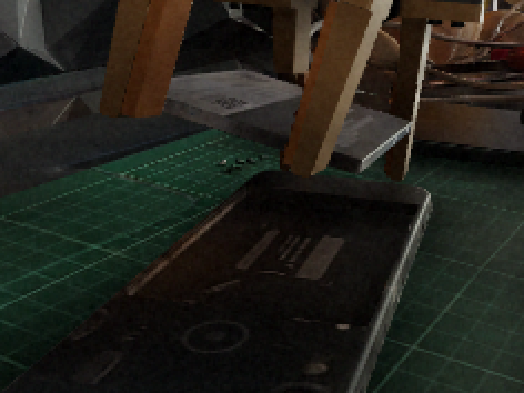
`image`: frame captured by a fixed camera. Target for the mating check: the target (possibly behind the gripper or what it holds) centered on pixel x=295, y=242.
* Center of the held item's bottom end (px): (289, 118)
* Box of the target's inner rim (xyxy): [120, 184, 419, 327]
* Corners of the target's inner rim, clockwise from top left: (120, 294), (246, 184), (419, 204), (368, 327)
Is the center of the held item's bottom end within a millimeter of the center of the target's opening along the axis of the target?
No
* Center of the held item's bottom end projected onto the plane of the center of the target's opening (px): (286, 244)
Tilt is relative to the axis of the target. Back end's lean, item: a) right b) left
a
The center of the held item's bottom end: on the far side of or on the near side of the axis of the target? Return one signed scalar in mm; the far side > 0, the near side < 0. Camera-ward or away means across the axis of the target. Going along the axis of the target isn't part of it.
-2
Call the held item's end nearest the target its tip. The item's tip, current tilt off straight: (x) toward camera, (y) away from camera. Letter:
x
